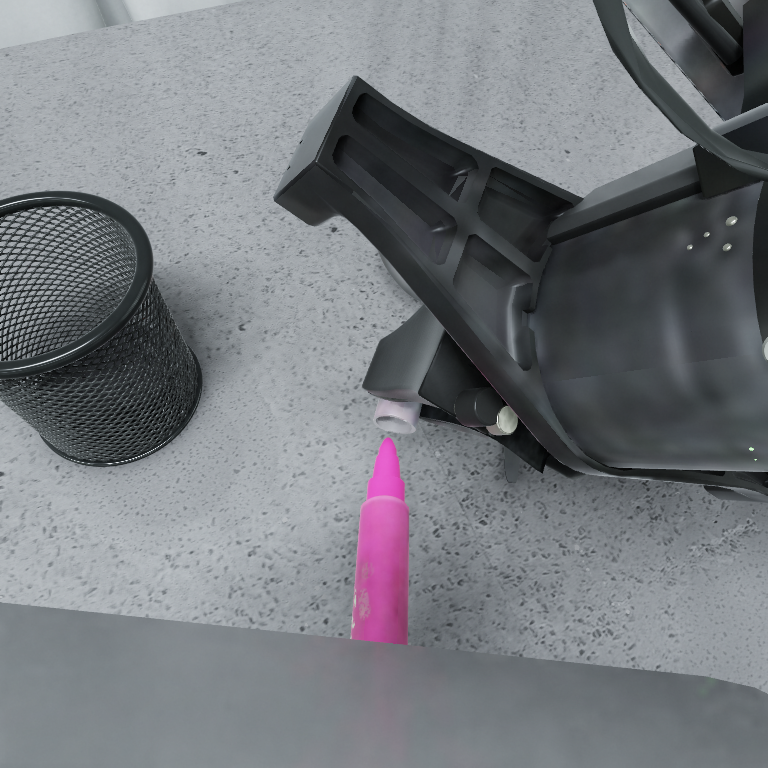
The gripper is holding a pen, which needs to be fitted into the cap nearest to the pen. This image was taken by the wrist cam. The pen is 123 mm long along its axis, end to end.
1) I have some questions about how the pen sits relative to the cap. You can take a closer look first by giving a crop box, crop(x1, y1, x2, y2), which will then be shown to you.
crop(320, 390, 470, 540)
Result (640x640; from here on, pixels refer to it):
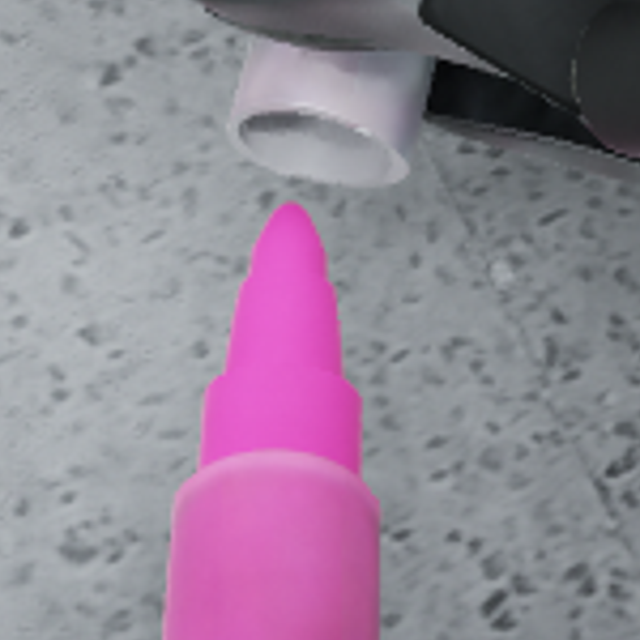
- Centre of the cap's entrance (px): x=314, y=147
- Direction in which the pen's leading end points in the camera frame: [0.04, -0.78, 0.62]
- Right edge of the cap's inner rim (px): x=391, y=167
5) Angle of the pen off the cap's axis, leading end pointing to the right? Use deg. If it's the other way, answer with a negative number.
-9.9
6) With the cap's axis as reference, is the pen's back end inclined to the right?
Yes
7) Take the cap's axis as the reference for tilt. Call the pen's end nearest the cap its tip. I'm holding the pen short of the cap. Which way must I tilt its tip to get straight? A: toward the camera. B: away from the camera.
A
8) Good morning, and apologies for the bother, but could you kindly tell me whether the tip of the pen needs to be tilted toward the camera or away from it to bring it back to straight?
Toward
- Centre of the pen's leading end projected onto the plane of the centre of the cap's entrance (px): x=309, y=134
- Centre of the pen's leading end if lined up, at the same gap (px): x=296, y=217
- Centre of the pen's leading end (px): x=291, y=205
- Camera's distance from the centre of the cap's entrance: 20.0 cm
